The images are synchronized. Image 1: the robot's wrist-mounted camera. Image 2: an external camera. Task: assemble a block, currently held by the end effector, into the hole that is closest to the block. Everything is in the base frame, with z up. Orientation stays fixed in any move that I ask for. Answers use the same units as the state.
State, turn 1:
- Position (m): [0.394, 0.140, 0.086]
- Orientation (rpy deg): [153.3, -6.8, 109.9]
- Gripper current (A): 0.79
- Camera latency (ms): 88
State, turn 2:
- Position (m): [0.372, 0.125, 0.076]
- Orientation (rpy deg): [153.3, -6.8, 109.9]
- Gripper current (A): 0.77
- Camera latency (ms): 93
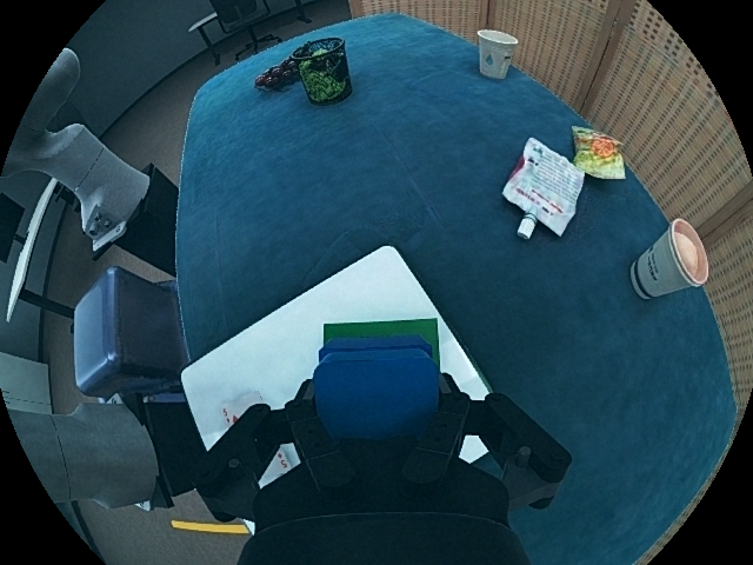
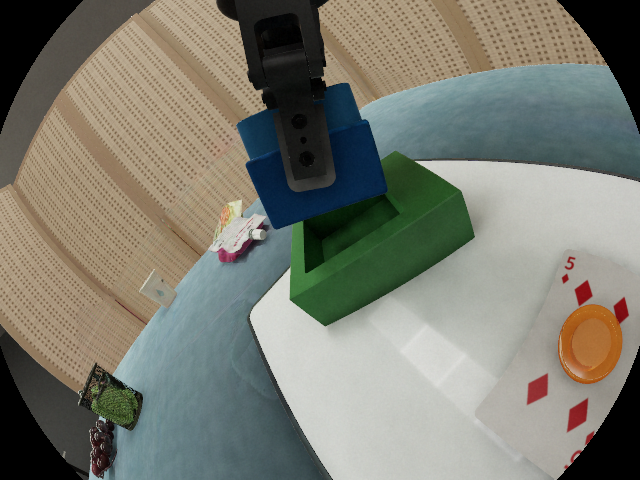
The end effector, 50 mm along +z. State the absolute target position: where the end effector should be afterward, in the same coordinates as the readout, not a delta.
[0.372, 0.125, 0.126]
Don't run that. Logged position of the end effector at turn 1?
[0.394, 0.140, 0.086]
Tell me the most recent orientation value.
[153.3, -6.8, 109.9]
